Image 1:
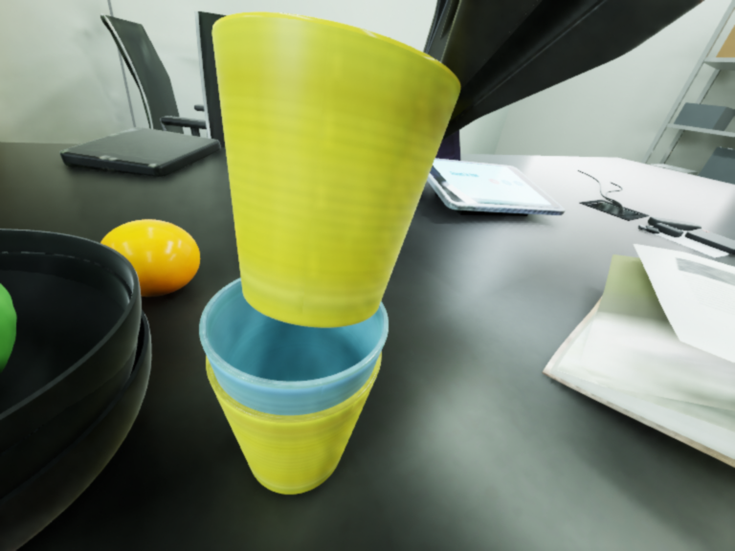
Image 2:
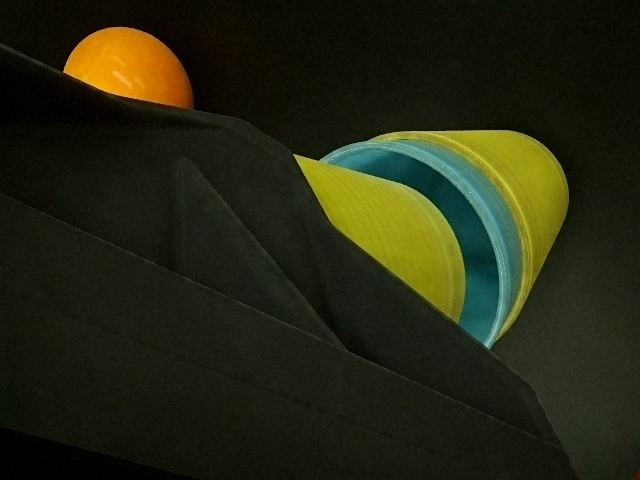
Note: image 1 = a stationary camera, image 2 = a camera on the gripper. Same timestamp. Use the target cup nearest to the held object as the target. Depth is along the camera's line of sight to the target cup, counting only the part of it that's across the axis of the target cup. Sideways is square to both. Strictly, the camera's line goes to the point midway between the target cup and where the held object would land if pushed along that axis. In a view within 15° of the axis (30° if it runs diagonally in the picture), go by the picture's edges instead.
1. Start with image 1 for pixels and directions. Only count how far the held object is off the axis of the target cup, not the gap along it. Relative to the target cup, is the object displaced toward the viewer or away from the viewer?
Toward the viewer
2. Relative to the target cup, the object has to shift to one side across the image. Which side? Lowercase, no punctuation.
left
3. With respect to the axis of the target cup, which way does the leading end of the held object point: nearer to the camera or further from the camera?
Nearer
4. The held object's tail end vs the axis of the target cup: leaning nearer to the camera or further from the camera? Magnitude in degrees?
12° further
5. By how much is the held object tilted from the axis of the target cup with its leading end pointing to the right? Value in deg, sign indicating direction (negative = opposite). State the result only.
-5
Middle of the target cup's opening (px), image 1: (300, 312)
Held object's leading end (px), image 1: (313, 296)
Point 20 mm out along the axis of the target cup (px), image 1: (301, 272)
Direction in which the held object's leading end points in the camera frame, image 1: [-0.18, 0.93, 0.32]
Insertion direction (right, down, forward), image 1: [-0.13, 0.84, 0.52]
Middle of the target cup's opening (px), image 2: (383, 268)
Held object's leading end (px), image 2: (381, 275)
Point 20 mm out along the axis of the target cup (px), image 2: (346, 291)
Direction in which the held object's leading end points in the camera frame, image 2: [0.64, -0.07, 0.76]
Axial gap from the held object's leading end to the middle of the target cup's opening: 10 mm
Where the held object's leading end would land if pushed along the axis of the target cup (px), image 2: (397, 264)
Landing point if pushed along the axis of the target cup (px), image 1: (312, 314)
